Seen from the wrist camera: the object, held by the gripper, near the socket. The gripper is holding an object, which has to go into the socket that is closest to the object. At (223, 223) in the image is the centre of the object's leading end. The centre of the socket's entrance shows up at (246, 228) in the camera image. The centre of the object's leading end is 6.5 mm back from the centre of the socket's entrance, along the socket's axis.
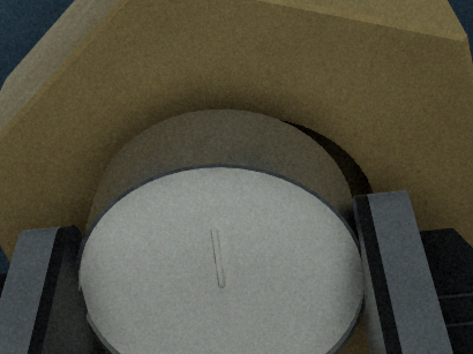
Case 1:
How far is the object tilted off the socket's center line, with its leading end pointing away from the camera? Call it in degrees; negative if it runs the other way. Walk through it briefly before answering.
Leading end at (223, 223)
10 mm back along its center line: (222, 266)
If it were straight, that would be at (223, 269)
The difference has a component of 3.6 px nearer to the camera
At about 5.66 px/mm, that's 3.6 / 5.66 = 0.6 mm
Its back end leans asin(0.6 / 10) = 3° that way, so its leading end points further from the camera
Answer: 3

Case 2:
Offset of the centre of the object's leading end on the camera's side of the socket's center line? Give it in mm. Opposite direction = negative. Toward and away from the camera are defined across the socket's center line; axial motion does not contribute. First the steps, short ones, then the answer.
Leading end at (223, 223), socket at (246, 228)
Gap along the axis ≈ 6.5 mm
Pushed straight in, it lands at (223, 197)
Its miss has a component of 31.3 px nearer to the camera
Scale that way ≈ 5.18 px/mm
Offset = 31.3 / 5.18 = 6.0 mm
Answer: 6.0

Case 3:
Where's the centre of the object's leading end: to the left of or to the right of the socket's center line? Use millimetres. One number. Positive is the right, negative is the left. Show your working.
Leading end at (223, 223), socket at (246, 228)
Gap along the axis ≈ 6.5 mm
Pushed straight in, it lands at (223, 197)
Its miss has a component of 22.8 px to the left
Scale that way ≈ 6.49 px/mm
Offset = 22.8 / 6.49 = 3.5 mm
Answer: -3.5

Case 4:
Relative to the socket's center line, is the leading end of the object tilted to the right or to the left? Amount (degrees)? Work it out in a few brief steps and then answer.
Leading end at (223, 223)
10 mm back along its center line: (222, 266)
If it were straight, that would be at (223, 269)
The difference has a component of 1.1 px to the left
At about 7.4 px/mm, that's 1.1 / 7.4 = 0.1 mm
Its back end leans asin(0.1 / 10) = 1° that way, so its leading end points to the right
Answer: 1° right
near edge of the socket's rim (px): (246, 116)
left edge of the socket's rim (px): (116, 229)
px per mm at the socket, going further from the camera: 5.1
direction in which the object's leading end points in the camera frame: [0.01, -0.45, 0.89]
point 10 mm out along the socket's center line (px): (248, 271)
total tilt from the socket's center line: 4°
